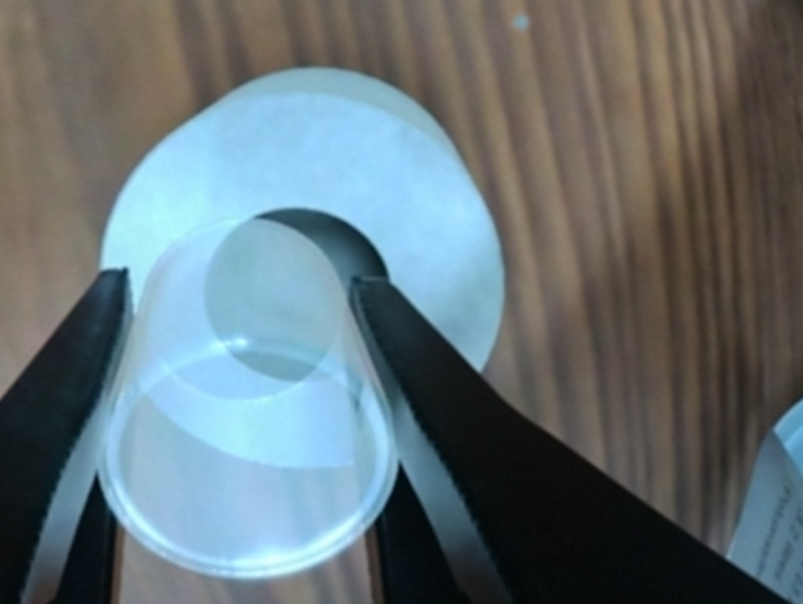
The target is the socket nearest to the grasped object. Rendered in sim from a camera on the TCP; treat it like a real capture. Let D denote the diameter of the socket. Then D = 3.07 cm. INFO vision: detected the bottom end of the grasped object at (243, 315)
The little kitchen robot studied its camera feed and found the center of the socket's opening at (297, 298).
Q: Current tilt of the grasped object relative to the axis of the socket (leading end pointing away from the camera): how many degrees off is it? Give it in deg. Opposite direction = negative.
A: +4
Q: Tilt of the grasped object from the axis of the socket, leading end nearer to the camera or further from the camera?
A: Further
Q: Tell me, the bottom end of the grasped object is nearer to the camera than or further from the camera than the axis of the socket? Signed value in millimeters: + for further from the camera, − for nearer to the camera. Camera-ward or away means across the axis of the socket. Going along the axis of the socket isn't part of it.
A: -0.5
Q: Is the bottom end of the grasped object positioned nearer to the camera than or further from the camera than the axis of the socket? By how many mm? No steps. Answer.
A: 0.5 mm nearer
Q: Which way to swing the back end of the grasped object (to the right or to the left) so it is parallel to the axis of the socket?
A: Left
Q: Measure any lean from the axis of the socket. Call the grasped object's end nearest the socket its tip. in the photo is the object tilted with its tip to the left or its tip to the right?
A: left
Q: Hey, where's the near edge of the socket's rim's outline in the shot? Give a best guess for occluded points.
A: (326, 212)
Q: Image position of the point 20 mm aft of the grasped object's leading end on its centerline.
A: (245, 375)
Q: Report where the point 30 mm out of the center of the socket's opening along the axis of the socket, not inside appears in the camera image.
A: (274, 384)
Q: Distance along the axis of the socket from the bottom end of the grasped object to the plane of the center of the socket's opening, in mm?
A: 13.8 mm
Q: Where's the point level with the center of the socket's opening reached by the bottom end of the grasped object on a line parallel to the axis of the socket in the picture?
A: (256, 282)
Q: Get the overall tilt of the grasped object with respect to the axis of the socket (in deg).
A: 10
